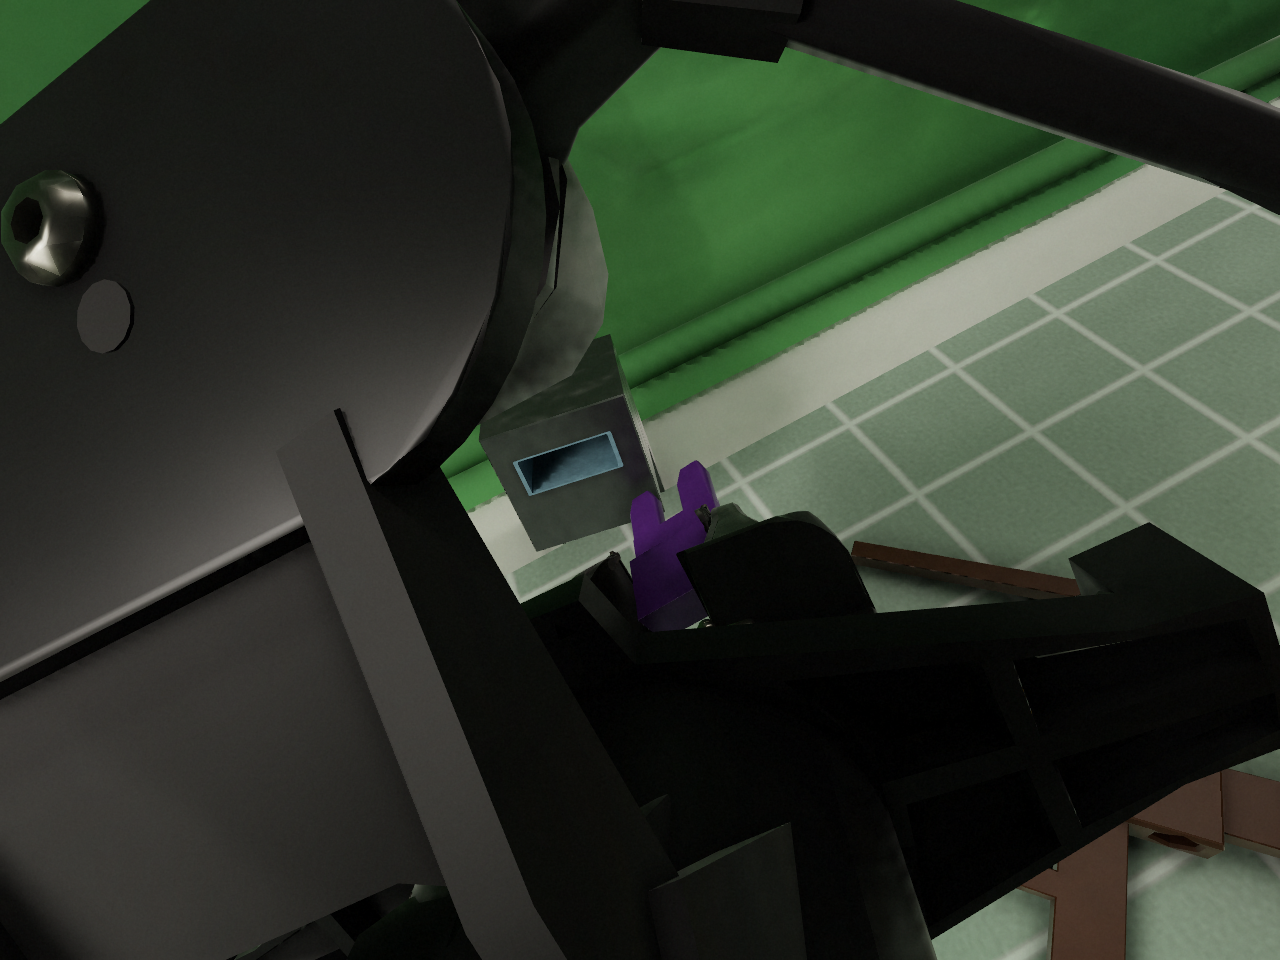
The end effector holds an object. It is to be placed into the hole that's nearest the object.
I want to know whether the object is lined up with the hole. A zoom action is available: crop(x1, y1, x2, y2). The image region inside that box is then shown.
crop(400, 330, 850, 780)
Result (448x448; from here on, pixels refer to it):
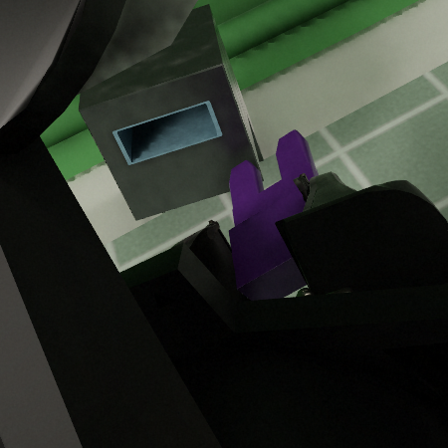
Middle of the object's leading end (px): (265, 152)
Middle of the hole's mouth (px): (168, 133)
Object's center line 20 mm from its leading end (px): (275, 198)
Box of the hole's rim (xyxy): [116, 103, 218, 162]
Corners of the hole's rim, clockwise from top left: (116, 131), (206, 103), (218, 135), (131, 162)
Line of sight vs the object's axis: 40.0°
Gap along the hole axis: 4.2 mm
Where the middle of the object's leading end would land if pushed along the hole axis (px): (263, 143)
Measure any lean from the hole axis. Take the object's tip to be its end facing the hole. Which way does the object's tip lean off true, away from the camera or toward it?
Toward
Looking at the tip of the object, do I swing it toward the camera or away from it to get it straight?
Away
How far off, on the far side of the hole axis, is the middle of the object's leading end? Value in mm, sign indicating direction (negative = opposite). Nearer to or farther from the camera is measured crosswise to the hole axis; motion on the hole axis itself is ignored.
9.6
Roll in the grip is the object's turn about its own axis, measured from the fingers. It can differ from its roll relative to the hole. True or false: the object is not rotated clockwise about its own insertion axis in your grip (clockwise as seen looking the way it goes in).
True
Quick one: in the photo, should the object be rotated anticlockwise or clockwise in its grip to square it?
It should be rotated clockwise in its grip.
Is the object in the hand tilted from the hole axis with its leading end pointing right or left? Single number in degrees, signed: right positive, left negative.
1.4
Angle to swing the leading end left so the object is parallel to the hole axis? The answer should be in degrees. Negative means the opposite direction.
1.4
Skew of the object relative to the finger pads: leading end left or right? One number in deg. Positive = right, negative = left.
0.0
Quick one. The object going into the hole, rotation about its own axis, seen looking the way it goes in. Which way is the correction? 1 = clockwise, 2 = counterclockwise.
1
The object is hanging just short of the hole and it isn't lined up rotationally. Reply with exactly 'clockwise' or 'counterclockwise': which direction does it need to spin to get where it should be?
clockwise
